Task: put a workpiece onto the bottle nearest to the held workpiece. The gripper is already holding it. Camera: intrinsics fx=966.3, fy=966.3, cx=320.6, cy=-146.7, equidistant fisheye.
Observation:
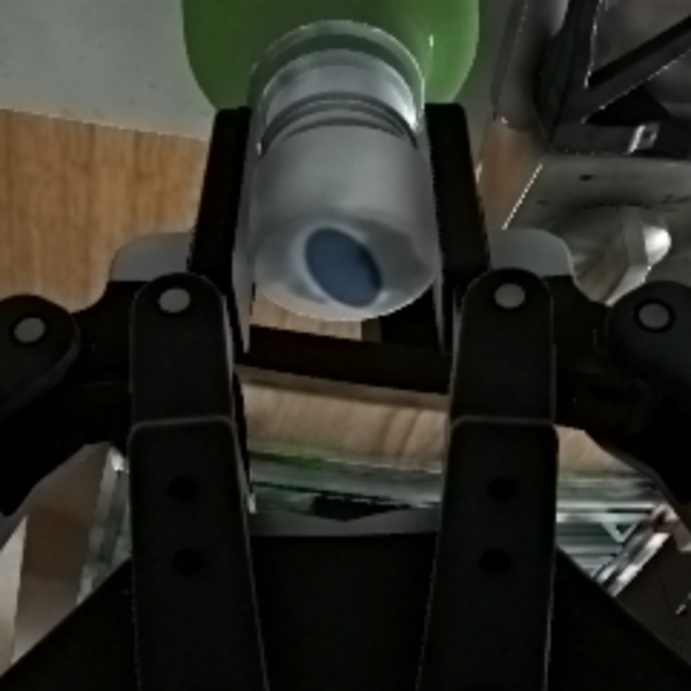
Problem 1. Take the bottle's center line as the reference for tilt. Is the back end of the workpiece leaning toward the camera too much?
No
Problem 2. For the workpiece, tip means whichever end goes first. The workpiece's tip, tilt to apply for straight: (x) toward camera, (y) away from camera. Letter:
y
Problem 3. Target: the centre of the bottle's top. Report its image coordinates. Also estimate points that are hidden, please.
(340, 179)
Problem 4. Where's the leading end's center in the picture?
(342, 190)
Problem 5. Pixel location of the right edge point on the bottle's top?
(417, 175)
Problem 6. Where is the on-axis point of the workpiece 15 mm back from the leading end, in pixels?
(343, 259)
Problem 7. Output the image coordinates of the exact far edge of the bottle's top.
(342, 237)
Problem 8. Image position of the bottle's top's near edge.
(337, 116)
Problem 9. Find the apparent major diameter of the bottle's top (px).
154 px
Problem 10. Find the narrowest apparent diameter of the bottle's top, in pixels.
118 px
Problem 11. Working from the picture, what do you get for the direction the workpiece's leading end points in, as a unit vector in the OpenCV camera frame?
[0.01, -0.45, 0.89]
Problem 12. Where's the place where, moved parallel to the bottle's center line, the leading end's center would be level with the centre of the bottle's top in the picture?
(342, 176)
